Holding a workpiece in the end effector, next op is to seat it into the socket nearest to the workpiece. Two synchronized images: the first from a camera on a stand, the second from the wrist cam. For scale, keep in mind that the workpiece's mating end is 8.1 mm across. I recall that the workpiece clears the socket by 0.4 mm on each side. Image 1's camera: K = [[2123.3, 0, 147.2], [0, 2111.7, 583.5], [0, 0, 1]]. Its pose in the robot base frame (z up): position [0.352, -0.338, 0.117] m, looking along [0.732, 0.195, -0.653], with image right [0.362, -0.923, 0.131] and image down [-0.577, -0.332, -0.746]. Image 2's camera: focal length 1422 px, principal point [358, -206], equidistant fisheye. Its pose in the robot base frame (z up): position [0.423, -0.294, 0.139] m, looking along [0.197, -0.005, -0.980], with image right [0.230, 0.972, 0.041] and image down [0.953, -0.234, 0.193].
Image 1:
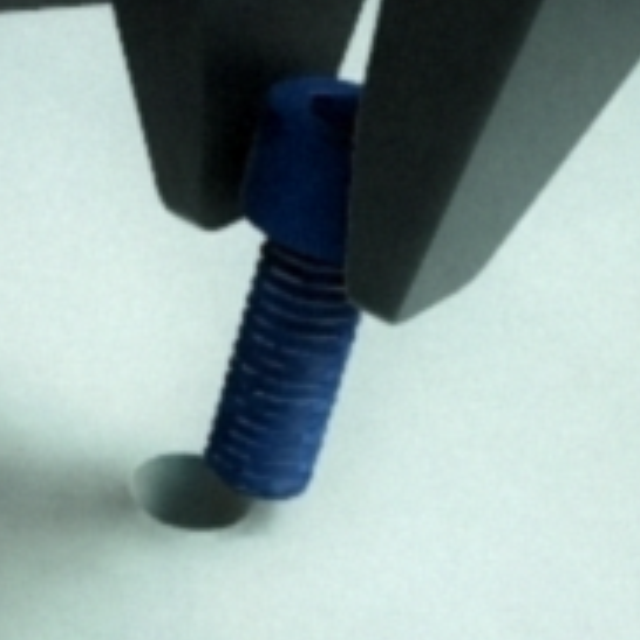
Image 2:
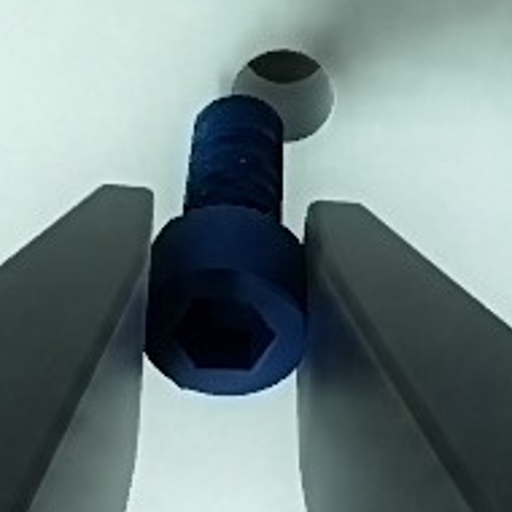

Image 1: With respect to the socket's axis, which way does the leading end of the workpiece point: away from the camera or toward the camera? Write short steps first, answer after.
Leading end at [255, 471]
20 mm back along its center line: [326, 228]
If it were straight, that would be at [304, 239]
The difference has a component of 17.8 px away from the camera
At about 7.64 px/mm, that's 17.8 / 7.64 = 2.3 mm
Its rear end leans asin(2.3 / 20) = 7° that way, so its leading end points toward the camera
=> Toward
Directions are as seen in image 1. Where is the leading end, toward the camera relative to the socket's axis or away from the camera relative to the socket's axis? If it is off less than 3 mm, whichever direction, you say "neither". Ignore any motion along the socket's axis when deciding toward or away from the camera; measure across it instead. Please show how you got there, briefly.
Image 1: leading end at [255, 471], socket at [191, 489]
Image 2: leading end at [238, 129], socket at [283, 97]
Let g be the gap along the axis, d the offset away from image 1's camera, and s the offset to the right in image 1
s ≈ 4.4 mm
In image 1 it looks 2.2 mm out along the axis: 0.79 g + 0.62 d - 0.01 s = 2.2
In image 2 it looks 3.0 mm out along the axis: 0.4 g + 0.81 d + 0.44 s = 3.0
Solving: g = 3.0 mm, d = -0.1 mm
=> neither
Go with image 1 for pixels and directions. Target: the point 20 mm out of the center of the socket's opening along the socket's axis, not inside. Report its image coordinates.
[234, 262]
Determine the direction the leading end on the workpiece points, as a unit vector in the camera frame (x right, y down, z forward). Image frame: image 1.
[-0.21, 0.80, 0.56]
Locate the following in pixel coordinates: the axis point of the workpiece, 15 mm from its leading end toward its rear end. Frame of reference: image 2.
[231, 228]
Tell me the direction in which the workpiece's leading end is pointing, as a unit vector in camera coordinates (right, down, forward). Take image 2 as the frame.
[-0.03, -0.32, 0.95]
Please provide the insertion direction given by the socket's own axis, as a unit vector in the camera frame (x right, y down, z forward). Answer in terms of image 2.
[-0.04, -0.19, 0.98]
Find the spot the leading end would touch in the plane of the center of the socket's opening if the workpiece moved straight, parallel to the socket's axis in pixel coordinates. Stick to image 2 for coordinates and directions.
[240, 116]
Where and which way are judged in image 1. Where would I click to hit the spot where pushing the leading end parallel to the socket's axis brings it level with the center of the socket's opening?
[249, 501]
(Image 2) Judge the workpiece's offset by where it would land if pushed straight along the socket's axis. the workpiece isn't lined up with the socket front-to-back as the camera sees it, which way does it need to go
forward, toward the camera
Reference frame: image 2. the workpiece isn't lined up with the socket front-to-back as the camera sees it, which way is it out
back, away from the camera
